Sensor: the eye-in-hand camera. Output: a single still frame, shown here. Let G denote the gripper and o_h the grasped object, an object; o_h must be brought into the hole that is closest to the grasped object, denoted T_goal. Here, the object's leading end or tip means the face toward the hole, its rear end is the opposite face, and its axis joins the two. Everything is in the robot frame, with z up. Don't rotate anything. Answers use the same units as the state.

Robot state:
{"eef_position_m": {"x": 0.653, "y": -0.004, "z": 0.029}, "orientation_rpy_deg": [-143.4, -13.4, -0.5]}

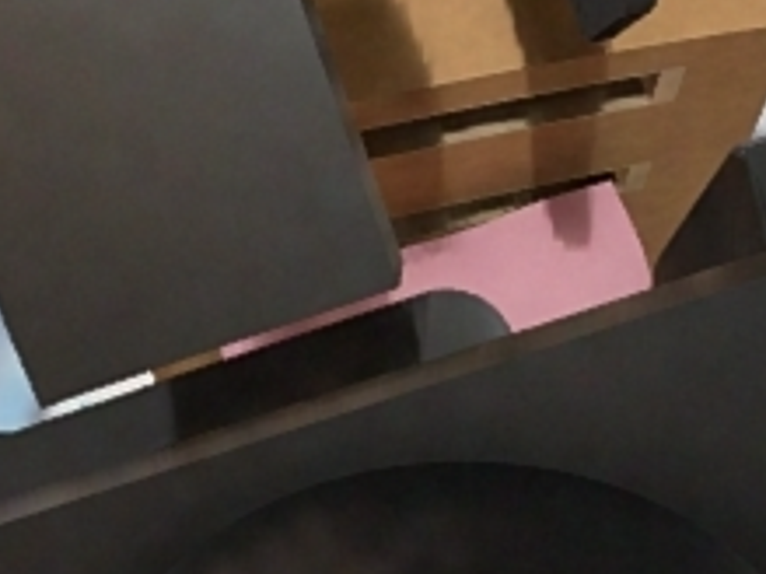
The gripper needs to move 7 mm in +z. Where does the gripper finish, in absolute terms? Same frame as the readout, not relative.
{"x": 0.653, "y": -0.004, "z": 0.036}
